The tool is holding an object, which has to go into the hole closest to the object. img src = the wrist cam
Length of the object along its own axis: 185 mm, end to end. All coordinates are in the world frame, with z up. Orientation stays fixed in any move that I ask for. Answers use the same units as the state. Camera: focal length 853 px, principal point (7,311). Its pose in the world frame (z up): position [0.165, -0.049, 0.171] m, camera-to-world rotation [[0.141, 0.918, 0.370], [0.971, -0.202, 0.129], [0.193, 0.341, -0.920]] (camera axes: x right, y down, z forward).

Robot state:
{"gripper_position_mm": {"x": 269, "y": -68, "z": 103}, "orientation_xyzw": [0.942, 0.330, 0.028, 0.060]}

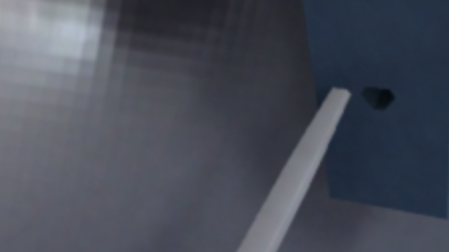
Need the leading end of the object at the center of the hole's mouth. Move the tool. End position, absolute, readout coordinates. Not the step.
{"x": 271, "y": -60, "z": 101}
